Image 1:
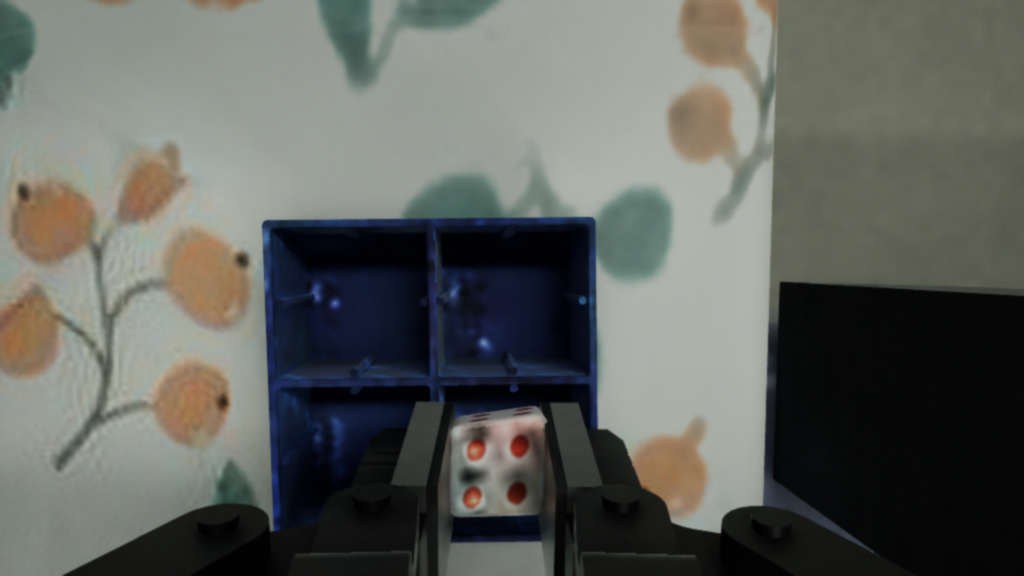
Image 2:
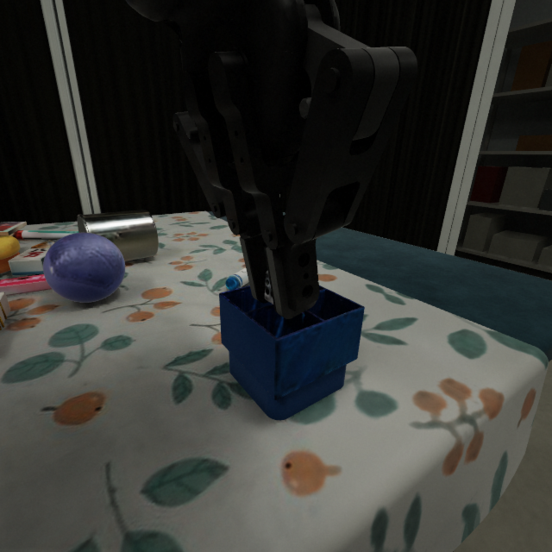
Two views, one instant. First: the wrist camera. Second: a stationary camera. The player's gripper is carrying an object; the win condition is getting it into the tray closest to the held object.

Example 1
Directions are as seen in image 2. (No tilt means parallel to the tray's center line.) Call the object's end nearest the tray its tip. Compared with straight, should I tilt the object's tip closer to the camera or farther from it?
Farther from the camera.
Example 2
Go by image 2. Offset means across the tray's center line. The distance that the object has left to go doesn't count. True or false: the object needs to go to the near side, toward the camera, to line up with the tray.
True
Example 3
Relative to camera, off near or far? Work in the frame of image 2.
Far
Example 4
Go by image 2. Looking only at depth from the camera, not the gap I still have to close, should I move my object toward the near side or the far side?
Toward the near side.
